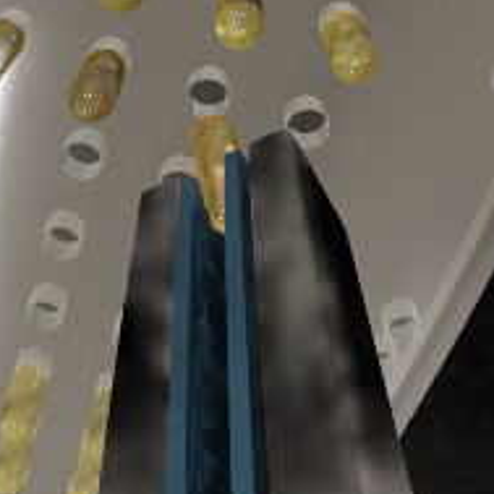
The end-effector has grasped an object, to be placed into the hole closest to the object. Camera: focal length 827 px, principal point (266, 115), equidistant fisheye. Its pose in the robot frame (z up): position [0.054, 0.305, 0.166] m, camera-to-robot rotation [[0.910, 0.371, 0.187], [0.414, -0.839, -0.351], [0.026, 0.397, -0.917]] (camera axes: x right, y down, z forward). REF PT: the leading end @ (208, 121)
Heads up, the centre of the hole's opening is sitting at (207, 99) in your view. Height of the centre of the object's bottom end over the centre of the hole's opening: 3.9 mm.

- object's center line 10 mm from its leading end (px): (221, 174)
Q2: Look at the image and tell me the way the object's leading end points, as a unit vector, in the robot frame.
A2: [-0.32, 0.25, -0.92]
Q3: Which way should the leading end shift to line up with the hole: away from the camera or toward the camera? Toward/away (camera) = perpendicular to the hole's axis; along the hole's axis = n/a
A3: toward
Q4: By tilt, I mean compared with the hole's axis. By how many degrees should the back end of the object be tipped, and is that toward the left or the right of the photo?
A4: 13°, toward the left.
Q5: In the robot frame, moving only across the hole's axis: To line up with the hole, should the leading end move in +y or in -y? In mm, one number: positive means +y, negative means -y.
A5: 1
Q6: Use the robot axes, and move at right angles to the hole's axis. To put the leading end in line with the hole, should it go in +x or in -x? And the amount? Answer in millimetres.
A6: 1 mm -x
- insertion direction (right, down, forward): [-0.03, -0.40, 0.92]
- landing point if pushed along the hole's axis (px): (209, 110)
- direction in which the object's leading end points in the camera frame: [-0.21, -0.69, 0.69]
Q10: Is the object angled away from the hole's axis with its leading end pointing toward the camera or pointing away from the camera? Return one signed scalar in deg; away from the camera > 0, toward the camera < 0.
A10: -20
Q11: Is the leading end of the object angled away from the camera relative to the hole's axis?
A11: no
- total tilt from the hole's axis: 24°
